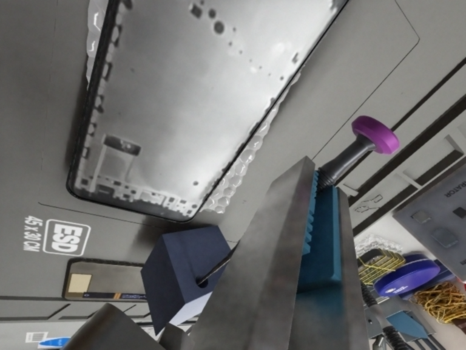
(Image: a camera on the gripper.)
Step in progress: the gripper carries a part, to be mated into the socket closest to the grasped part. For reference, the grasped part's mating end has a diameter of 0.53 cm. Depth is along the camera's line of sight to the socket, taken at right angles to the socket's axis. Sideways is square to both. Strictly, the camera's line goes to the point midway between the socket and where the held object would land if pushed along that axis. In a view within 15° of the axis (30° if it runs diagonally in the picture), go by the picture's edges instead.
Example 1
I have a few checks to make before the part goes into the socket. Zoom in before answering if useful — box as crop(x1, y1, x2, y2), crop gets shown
crop(160, 250, 260, 350)
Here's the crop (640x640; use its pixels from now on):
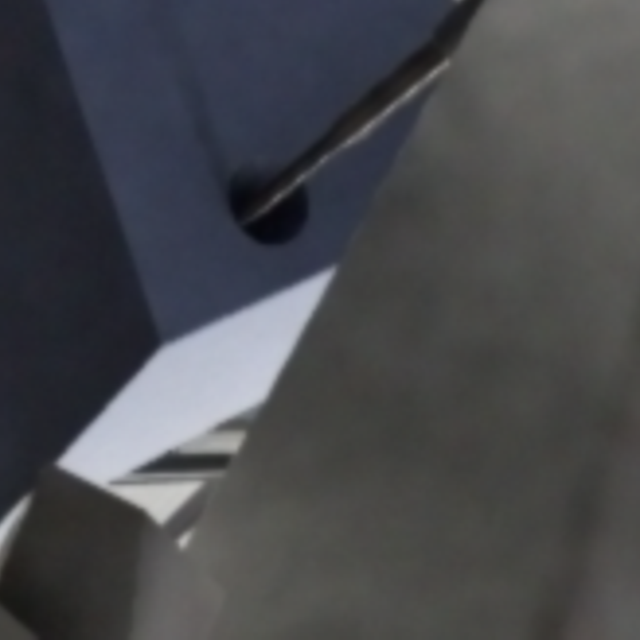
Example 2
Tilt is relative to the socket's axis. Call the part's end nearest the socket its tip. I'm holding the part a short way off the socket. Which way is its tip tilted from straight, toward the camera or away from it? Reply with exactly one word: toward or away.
toward
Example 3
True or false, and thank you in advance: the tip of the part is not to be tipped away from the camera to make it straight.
False
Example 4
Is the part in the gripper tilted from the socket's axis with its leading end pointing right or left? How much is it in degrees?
6.6° left
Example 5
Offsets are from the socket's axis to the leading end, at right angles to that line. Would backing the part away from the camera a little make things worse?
No
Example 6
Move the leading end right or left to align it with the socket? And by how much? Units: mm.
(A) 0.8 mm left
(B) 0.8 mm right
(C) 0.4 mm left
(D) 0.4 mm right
B
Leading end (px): [238, 220]
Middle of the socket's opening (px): [269, 199]
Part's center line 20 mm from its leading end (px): [375, 106]
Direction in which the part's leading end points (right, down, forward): [-0.66, 0.68, 0.30]
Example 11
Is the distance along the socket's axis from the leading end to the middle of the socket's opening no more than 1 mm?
Yes
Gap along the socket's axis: 0.3 mm
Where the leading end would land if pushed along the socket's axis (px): [237, 221]
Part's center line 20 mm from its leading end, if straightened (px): [336, 109]
